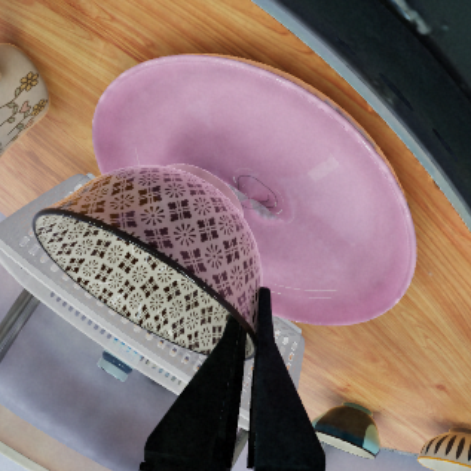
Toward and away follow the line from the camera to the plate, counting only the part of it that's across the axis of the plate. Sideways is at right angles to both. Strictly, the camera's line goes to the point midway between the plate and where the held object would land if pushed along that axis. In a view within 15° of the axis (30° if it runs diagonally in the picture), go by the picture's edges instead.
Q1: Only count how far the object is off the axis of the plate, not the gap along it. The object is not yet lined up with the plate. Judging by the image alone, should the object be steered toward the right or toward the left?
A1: Toward the right
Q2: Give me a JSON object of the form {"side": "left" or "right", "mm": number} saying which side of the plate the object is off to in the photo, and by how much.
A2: {"side": "left", "mm": 23}
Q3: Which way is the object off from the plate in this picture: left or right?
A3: left
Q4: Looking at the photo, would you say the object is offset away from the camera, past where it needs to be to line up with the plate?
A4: No
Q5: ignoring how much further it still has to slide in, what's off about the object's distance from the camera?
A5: it's too close
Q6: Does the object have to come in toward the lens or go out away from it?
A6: out
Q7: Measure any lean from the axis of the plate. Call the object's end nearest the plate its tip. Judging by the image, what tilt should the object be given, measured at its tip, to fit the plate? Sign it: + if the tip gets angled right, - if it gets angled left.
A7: 4°
